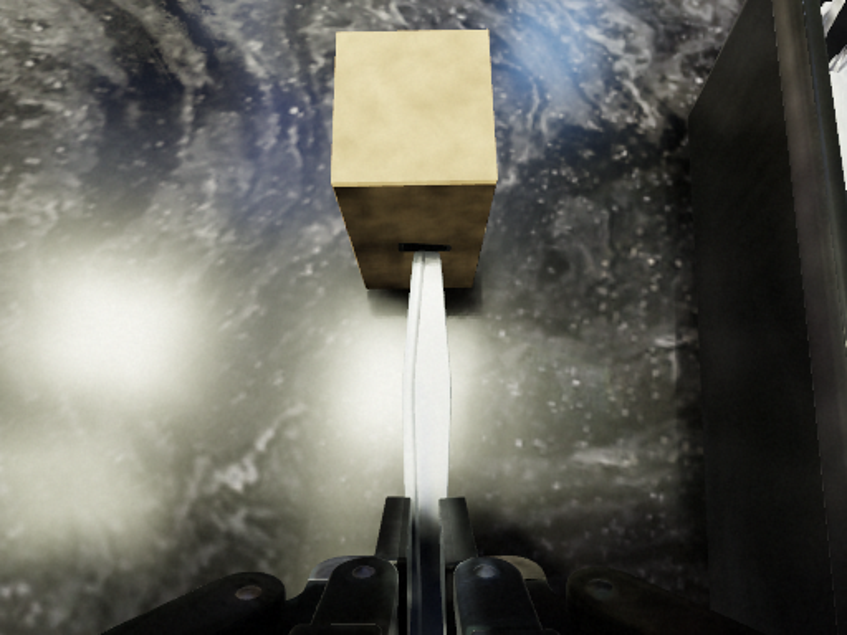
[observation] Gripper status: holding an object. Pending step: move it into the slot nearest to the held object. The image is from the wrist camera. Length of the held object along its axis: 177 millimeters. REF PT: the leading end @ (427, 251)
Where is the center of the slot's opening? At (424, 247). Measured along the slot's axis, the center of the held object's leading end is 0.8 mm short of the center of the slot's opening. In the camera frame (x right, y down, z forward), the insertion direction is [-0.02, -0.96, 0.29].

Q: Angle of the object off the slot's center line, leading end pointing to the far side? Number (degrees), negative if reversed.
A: -9

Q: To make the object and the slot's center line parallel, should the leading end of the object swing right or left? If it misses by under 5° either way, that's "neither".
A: neither

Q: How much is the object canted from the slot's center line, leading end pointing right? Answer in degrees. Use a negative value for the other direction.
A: 1

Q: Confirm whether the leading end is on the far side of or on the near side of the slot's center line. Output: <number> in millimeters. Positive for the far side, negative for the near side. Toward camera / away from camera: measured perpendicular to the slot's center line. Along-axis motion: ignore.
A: 0.8
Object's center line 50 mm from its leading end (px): (425, 440)
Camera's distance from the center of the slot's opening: 14.6 cm
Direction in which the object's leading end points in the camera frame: [0.01, -0.99, 0.13]
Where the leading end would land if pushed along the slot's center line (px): (427, 248)
